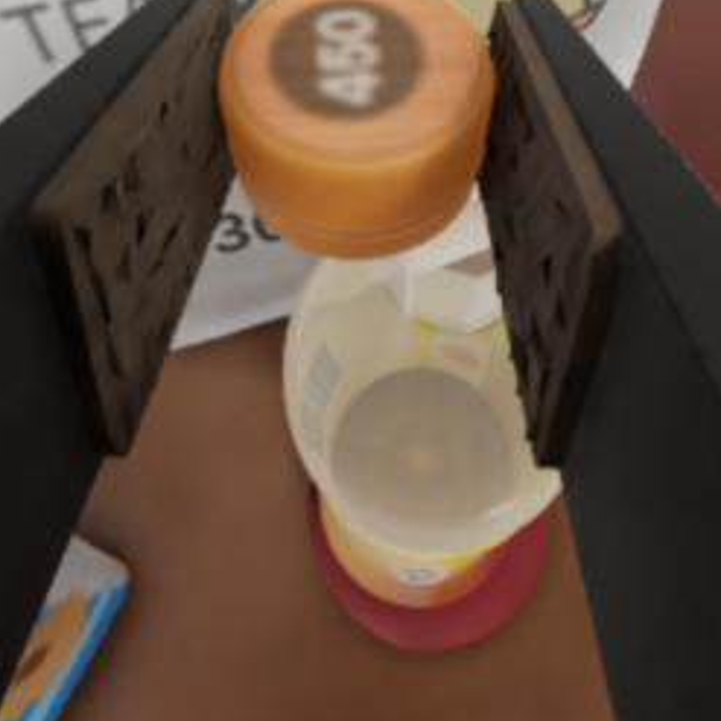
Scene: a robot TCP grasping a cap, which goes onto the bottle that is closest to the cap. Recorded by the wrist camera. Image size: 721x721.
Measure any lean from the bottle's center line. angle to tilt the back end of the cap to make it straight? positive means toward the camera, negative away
-4°
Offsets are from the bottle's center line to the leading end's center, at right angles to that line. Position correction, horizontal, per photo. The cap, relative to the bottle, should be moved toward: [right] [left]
Right
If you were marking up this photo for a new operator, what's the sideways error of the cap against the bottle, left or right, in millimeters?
Left, 14.9 mm
